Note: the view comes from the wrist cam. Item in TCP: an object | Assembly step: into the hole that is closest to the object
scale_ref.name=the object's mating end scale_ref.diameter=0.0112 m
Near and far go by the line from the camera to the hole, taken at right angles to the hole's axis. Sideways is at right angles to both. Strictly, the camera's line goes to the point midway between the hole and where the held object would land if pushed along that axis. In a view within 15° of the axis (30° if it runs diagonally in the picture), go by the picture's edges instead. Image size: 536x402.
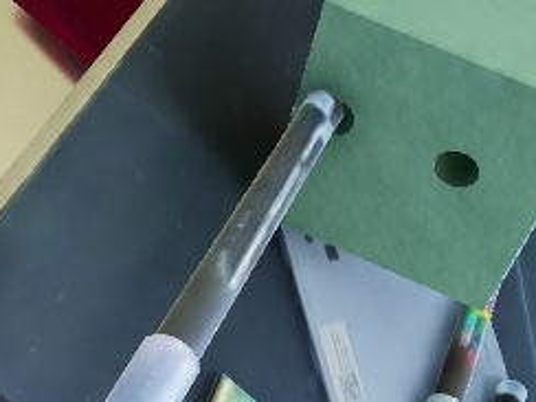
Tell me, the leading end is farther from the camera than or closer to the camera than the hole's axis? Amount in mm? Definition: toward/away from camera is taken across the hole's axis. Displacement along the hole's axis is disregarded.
5 mm closer
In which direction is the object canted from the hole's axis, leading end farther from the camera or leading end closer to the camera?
farther
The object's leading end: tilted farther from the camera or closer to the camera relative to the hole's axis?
farther
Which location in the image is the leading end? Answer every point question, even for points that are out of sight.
(325, 106)
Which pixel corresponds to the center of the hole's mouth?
(332, 116)
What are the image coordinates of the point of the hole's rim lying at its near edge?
(341, 101)
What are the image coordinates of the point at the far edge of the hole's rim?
(323, 131)
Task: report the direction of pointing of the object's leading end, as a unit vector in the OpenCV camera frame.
[0.34, -0.60, 0.73]
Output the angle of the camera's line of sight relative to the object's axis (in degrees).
39
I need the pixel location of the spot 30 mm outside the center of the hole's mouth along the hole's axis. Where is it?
(294, 185)
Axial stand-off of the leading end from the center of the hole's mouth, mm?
3 mm
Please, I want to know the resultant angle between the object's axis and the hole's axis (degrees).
3
